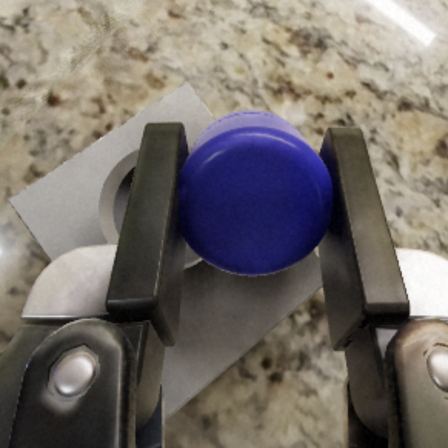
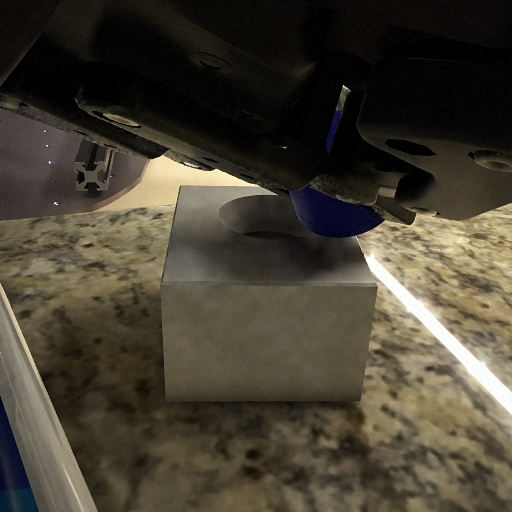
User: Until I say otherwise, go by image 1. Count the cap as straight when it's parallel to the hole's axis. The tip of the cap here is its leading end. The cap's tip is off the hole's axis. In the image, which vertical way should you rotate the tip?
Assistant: Down
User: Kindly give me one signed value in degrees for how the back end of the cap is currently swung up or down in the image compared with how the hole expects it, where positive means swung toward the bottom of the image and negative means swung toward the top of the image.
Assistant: +27.6°
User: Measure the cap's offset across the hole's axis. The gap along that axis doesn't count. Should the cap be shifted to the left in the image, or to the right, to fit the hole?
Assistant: It should be shifted to the left.
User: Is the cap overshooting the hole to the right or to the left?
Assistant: right
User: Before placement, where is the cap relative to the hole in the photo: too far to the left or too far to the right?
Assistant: It's too far to the right.
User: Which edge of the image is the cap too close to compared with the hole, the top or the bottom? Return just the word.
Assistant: top
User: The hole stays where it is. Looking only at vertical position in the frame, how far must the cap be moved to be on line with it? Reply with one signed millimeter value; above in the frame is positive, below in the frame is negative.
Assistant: -7.6 mm
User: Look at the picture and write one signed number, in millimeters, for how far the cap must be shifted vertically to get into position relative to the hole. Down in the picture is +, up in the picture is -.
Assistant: +7.6 mm
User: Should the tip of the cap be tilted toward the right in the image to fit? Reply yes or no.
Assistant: no
